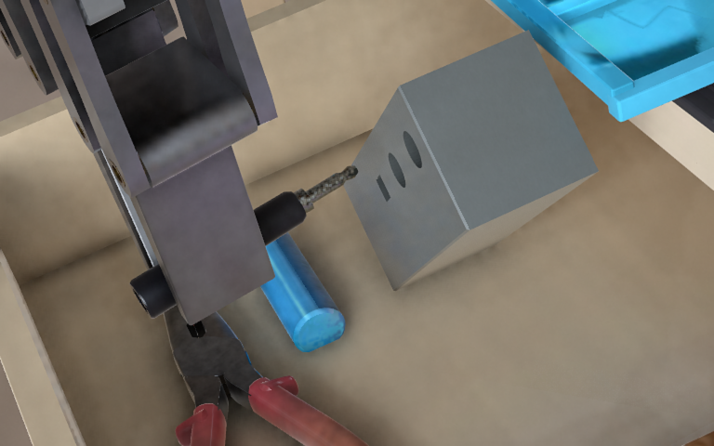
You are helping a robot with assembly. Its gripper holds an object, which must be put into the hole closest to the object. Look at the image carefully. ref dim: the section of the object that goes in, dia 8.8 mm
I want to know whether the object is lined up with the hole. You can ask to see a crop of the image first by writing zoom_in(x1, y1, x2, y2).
zoom_in(200, 40, 410, 250)
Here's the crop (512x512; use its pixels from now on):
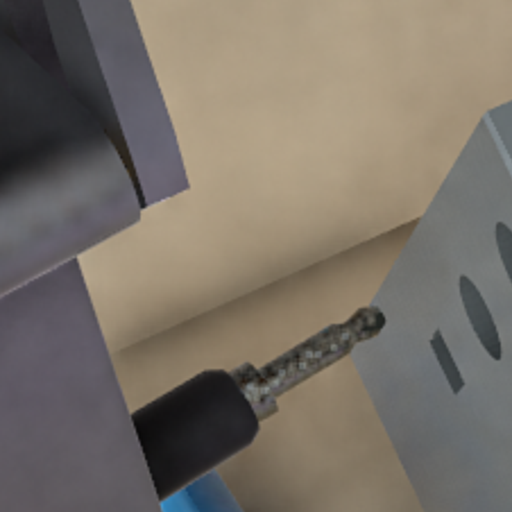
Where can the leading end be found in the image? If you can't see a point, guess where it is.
[382, 313]
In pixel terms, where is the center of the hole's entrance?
[480, 317]
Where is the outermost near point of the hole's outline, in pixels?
[490, 313]
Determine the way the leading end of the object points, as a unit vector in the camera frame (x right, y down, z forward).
[0.83, -0.51, 0.22]
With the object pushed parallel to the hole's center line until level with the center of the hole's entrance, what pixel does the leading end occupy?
[470, 274]
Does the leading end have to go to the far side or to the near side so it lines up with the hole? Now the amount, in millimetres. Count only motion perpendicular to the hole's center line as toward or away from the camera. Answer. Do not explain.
Far side, 3.5 mm
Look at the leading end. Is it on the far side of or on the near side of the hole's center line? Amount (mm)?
Near side, 3.5 mm
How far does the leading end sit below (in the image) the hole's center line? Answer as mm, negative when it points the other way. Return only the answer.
-4.4
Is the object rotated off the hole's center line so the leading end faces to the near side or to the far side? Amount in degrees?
Far side, 2°
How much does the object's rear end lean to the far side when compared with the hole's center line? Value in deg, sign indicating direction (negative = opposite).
-2
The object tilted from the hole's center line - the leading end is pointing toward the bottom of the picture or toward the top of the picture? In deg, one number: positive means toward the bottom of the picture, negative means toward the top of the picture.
-7
